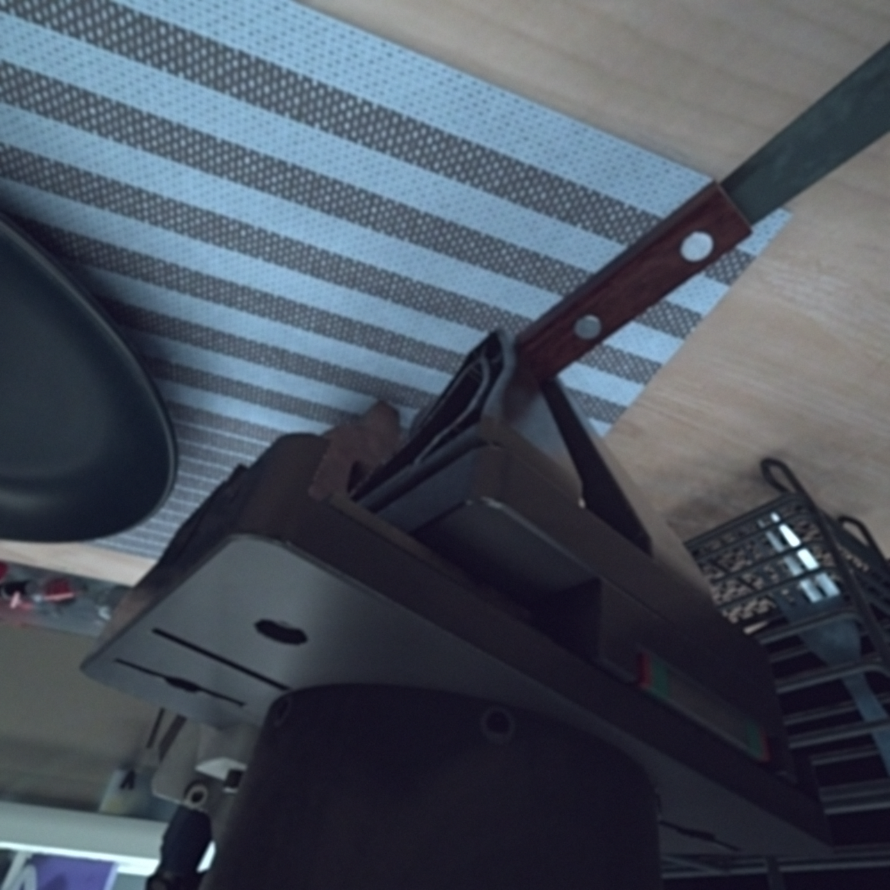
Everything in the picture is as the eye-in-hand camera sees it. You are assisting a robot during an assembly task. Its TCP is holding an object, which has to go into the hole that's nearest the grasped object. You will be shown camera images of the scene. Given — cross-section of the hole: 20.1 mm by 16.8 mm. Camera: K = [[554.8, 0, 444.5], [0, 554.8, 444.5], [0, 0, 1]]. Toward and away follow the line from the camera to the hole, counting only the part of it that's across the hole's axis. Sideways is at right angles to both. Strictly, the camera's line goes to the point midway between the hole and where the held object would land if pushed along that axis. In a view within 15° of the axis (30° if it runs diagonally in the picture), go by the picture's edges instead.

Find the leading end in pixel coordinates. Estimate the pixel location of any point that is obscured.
[425, 438]
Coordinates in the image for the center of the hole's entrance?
[373, 488]
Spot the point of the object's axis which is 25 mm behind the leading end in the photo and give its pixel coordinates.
[480, 397]
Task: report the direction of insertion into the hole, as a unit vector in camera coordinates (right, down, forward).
[-0.63, 0.48, 0.60]
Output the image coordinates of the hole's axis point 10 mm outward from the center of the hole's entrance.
[390, 475]
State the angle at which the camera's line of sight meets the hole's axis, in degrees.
44.3
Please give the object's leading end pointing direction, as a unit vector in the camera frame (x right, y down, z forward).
[-0.64, 0.46, 0.62]
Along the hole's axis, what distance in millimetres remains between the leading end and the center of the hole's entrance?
33.3 mm
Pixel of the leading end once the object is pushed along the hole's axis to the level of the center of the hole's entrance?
[366, 486]
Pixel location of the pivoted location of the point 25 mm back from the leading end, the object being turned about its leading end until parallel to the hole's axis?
[480, 395]
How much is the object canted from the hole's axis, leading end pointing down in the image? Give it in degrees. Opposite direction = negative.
-1.2
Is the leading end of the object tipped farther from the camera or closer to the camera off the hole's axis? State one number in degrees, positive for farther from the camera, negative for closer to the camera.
1.0
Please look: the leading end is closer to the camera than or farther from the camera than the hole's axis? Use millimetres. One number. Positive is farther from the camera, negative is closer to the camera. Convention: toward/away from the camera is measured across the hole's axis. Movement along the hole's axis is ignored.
-2.1
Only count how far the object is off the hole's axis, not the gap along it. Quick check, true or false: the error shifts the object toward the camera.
True
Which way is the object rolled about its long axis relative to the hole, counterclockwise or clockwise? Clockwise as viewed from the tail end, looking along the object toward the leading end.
clockwise
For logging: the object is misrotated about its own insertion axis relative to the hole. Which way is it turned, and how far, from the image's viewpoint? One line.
clockwise 6.6 degrees
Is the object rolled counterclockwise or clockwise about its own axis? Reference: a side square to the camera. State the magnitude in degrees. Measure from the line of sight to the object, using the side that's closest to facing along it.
25.3° counterclockwise
